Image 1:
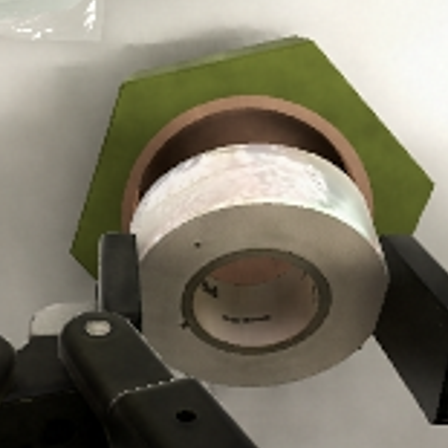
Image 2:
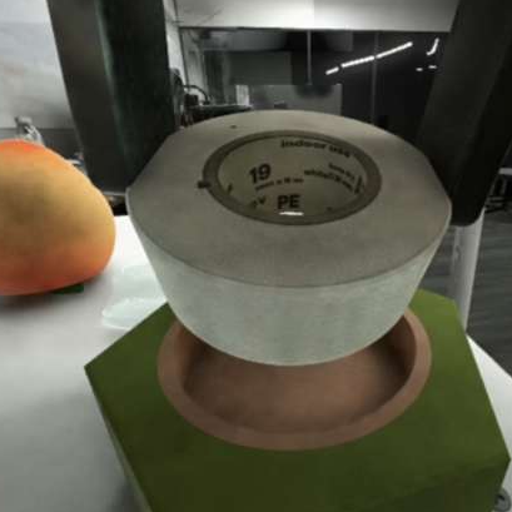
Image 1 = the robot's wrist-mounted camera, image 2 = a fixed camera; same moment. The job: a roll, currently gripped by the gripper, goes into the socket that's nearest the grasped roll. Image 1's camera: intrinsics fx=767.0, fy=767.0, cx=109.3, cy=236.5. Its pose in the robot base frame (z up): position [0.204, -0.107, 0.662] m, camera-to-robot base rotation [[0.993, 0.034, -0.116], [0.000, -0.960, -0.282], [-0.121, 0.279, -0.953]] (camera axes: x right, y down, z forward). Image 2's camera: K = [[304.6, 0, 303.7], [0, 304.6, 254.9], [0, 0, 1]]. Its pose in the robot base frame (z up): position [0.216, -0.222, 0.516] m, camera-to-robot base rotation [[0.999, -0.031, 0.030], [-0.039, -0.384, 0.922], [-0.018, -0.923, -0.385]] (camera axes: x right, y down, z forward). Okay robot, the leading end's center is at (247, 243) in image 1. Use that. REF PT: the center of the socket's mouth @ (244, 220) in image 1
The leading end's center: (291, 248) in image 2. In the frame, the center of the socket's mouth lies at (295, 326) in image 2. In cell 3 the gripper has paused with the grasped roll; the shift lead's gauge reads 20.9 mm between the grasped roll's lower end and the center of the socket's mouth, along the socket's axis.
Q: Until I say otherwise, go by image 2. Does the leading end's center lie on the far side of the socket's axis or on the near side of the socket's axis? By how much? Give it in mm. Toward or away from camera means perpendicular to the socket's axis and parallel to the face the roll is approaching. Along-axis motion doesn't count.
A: far side, 0.3 mm
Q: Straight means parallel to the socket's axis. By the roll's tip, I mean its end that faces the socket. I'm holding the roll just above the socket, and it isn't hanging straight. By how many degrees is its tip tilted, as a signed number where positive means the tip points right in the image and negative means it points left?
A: -3°
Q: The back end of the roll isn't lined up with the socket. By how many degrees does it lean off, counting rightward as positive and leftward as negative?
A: +3°
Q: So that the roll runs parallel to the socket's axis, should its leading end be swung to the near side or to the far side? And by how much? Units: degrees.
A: near side, 23 deg
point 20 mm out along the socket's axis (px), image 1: (249, 243)
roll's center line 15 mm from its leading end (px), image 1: (253, 288)
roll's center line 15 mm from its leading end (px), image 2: (292, 191)
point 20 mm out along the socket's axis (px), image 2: (292, 252)
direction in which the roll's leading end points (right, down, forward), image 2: [-0.05, 0.70, 0.72]
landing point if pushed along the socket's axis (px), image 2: (293, 326)
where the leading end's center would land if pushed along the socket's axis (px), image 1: (243, 219)
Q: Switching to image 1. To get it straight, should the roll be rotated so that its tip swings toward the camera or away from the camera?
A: Away from the camera
